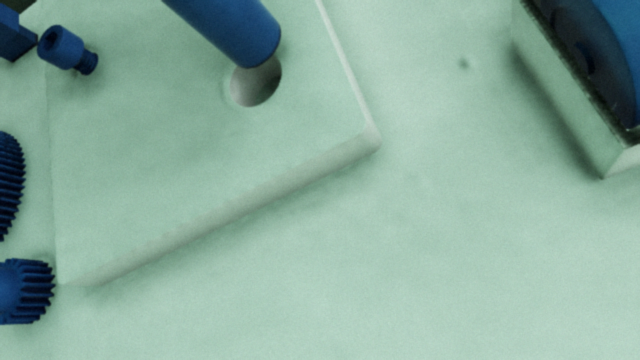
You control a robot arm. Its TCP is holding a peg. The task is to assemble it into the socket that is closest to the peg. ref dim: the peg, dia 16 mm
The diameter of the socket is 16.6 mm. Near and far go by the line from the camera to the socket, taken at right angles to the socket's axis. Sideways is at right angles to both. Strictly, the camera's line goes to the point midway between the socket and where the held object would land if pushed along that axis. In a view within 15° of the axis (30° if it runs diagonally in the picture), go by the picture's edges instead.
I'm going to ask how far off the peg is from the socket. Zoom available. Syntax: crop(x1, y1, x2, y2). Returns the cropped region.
crop(190, 0, 360, 170)
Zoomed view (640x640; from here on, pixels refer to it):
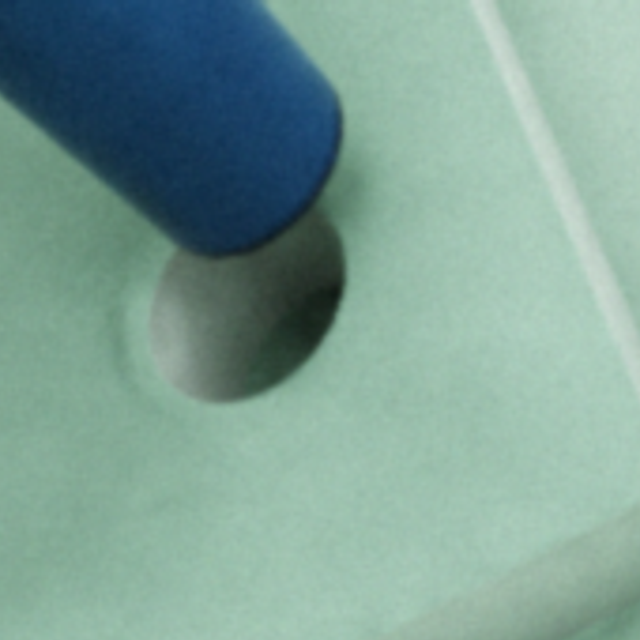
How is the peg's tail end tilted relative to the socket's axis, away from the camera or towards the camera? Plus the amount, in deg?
Away, 0.7 deg
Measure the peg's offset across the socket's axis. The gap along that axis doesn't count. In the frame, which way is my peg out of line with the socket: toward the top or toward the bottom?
top
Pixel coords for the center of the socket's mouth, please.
[243, 296]
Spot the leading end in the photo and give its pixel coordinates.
[248, 160]
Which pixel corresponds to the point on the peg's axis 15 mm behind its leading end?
[117, 29]
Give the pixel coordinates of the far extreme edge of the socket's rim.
[184, 237]
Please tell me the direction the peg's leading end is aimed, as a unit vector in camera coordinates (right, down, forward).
[0.41, 0.26, 0.87]
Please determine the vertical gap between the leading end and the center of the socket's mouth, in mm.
6 mm
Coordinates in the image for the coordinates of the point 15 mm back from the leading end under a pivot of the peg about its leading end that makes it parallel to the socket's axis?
[121, 28]
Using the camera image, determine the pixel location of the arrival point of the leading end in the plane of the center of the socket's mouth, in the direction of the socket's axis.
[289, 202]
